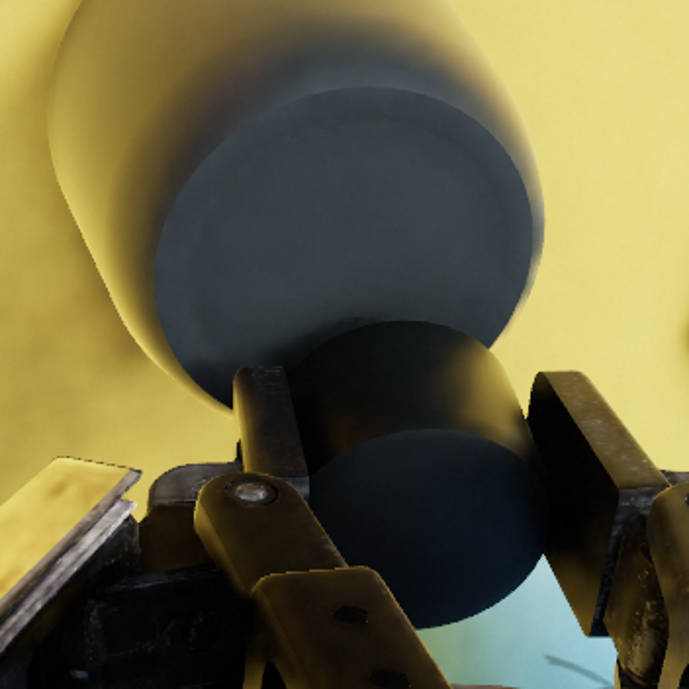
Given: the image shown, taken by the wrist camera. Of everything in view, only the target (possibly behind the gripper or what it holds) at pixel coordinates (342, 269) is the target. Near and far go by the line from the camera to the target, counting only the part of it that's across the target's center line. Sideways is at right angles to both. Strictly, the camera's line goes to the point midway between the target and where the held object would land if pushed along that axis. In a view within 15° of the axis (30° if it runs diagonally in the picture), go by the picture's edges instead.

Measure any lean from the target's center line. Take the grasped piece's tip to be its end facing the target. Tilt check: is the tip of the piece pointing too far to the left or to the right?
right
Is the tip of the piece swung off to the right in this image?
Yes.
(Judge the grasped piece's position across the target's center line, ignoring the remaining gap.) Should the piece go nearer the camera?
Yes
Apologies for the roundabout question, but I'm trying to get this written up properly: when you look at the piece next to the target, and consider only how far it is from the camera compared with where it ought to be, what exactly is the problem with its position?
It's too far from the camera
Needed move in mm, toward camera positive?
25.1 mm
